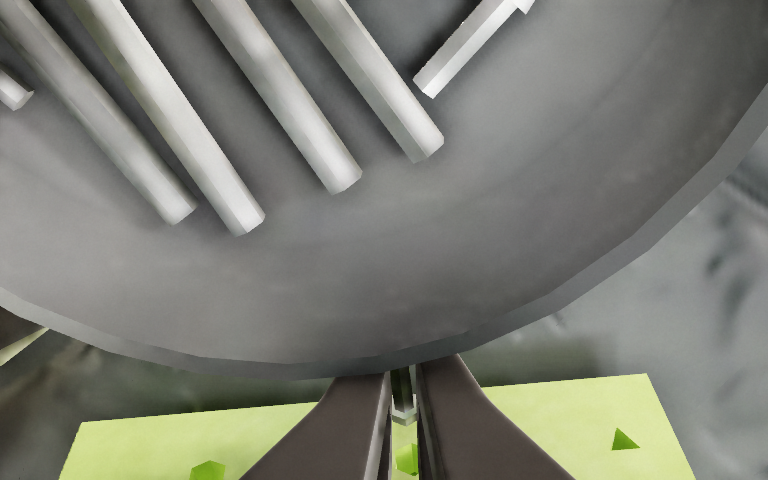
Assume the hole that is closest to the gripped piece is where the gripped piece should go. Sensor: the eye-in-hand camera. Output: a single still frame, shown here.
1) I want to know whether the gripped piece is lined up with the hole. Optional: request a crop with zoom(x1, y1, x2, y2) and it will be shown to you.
zoom(340, 330, 490, 480)
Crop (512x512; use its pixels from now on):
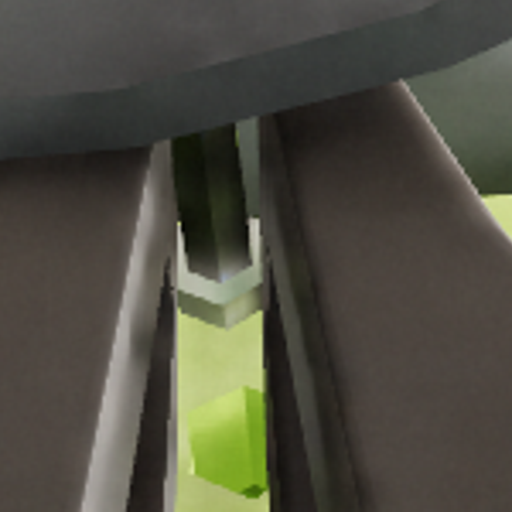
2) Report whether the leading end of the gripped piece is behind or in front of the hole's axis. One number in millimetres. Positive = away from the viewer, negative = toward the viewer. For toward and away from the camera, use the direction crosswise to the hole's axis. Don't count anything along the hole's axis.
3.0
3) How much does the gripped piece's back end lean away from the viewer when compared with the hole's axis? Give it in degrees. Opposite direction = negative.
1
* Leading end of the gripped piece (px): (224, 288)
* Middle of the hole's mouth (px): (248, 441)
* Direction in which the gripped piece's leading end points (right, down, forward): [0.11, 0.79, 0.60]
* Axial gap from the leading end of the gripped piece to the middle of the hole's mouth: 9.8 mm
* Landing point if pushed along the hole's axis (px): (235, 395)
